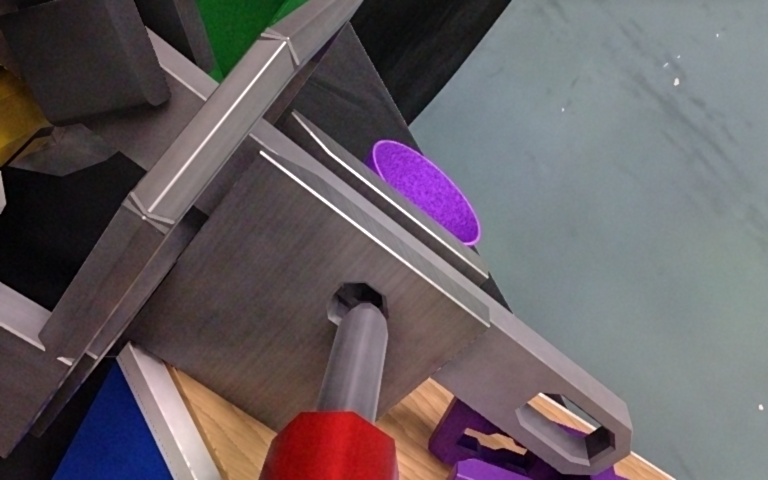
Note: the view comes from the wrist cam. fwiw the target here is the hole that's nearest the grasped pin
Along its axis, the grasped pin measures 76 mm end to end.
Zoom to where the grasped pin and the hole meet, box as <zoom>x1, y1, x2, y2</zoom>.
<zoom>270, 220, 460, 410</zoom>
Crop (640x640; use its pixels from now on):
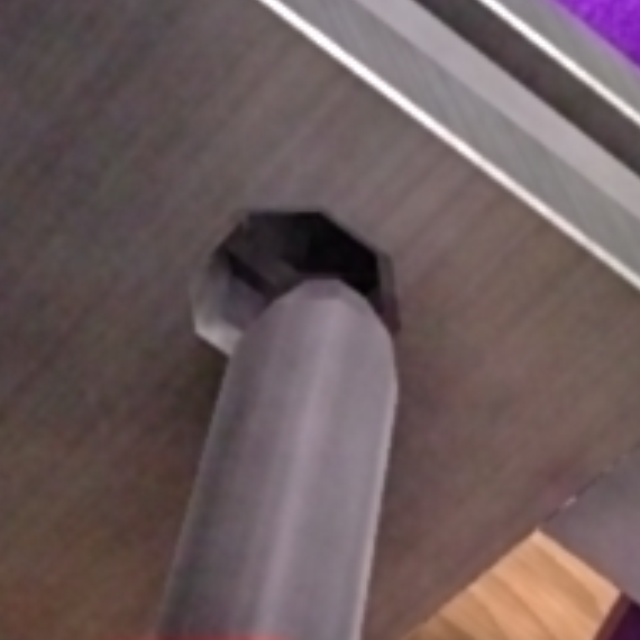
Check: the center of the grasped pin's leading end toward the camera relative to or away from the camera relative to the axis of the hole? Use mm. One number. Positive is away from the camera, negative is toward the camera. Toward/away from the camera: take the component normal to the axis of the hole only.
-0.5
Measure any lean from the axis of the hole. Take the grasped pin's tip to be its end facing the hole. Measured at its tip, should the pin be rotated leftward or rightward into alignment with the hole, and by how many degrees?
Rightward, 2°
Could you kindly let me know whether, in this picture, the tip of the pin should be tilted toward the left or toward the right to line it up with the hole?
The tip should be tilted toward the right.
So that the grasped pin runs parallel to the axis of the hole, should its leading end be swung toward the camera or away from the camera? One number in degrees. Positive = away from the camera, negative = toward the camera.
-2
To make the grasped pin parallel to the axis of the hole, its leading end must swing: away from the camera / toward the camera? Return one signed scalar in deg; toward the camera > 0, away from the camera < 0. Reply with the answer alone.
2
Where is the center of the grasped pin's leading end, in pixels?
x=327, y=311
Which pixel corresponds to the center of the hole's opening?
x=293, y=295
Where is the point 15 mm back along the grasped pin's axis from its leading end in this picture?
x=288, y=494
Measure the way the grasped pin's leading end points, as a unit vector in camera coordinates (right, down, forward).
[0.10, -0.46, 0.88]
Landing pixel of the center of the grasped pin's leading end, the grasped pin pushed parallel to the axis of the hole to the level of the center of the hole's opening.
x=331, y=297
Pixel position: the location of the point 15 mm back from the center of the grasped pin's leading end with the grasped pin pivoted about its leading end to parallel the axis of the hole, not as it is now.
x=277, y=501
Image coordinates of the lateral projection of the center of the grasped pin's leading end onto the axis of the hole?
x=289, y=309
